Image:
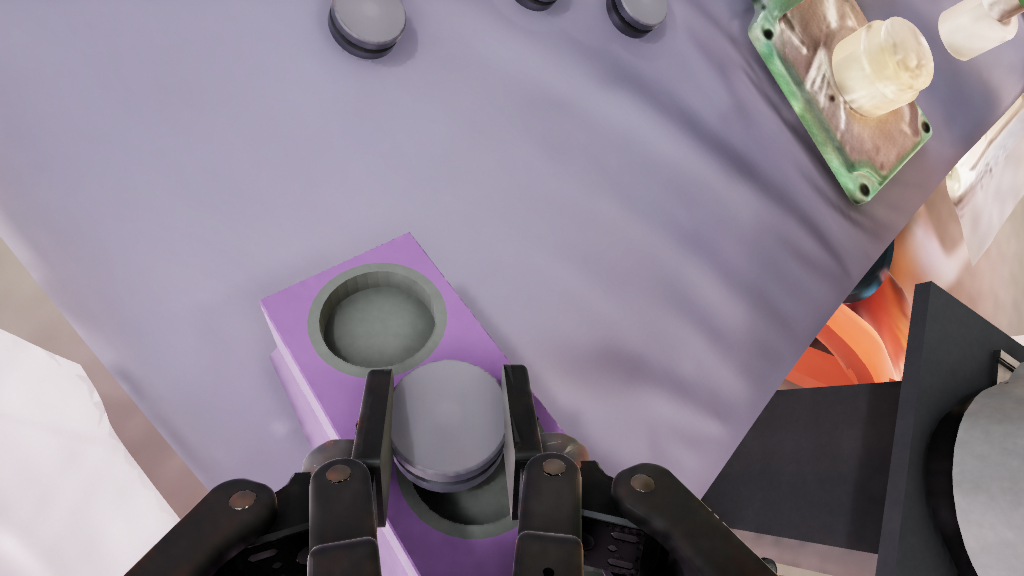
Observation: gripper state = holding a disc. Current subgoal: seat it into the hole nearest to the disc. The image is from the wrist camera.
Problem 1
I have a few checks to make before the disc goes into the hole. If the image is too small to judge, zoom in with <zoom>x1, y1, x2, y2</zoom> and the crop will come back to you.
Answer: <zoom>250, 216, 610, 576</zoom>
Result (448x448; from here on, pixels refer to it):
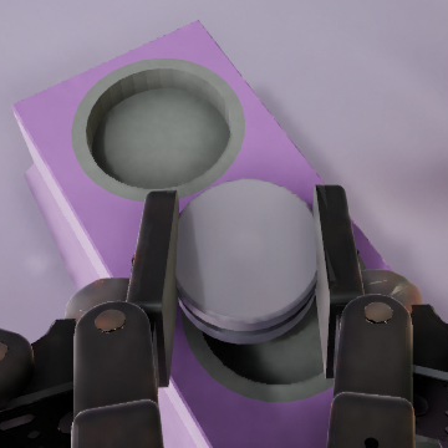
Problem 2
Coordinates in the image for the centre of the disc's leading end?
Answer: (247, 274)
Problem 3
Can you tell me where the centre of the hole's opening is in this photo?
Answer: (279, 301)
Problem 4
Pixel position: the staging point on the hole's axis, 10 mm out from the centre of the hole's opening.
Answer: (281, 285)
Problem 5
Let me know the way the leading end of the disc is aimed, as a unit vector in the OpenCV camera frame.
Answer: [-0.07, 0.58, 0.81]
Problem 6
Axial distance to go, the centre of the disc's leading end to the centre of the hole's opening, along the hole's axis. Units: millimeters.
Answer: 2.0 mm
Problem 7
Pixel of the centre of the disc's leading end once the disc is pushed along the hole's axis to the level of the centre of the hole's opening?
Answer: (247, 277)
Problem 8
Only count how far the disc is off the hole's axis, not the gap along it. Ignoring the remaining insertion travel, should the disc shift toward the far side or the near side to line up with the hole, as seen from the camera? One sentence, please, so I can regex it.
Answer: It should shift toward the near side.
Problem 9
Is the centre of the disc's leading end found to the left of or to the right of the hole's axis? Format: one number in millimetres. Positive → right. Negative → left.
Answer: -7.9
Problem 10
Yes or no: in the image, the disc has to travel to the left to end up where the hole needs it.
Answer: No
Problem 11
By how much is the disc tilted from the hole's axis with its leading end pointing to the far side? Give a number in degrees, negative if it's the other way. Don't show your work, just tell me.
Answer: 0
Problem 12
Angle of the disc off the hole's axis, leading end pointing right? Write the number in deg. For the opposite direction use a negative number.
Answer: 1
